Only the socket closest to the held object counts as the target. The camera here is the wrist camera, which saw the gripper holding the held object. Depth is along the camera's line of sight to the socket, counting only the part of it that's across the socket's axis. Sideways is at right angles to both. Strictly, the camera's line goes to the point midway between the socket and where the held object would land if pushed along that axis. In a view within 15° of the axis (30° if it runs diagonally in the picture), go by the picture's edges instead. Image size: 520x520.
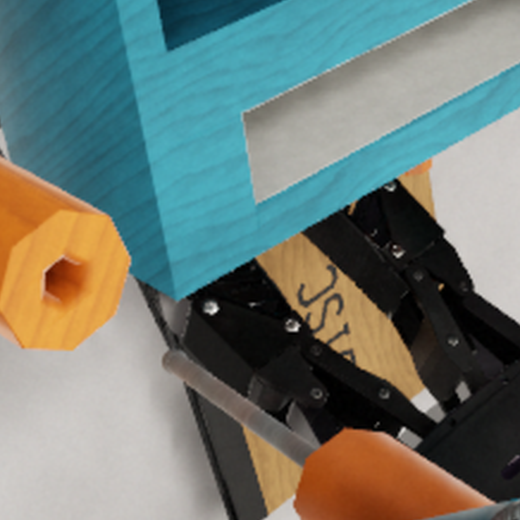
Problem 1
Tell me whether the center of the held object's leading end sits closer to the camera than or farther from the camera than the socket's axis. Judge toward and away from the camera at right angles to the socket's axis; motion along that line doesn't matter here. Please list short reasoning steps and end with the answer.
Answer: Leading end at (169,357), socket at (67,282)
Gap along the axis ≈ 23.4 mm
Pushed straight in, it lands at (72,299)
Its miss has a component of 13.7 px farther from the camera
Scale that way ≈ 5.17 px/mm
Offset = 13.7 / 5.17 = 2.6 mm
=> farther

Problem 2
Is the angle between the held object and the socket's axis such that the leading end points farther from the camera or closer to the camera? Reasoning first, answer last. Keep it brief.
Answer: If it were straight, the held object would be seen about 46° from end-on
It's seen about 31° from end-on
Its back end leans 46 - 31 = 15° closer to the camera, so its leading end points farther from the camera
=> farther
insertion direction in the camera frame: [-0.73, -0.41, 0.55]
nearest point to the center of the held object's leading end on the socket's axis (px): (164,340)
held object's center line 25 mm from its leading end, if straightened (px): (286,429)
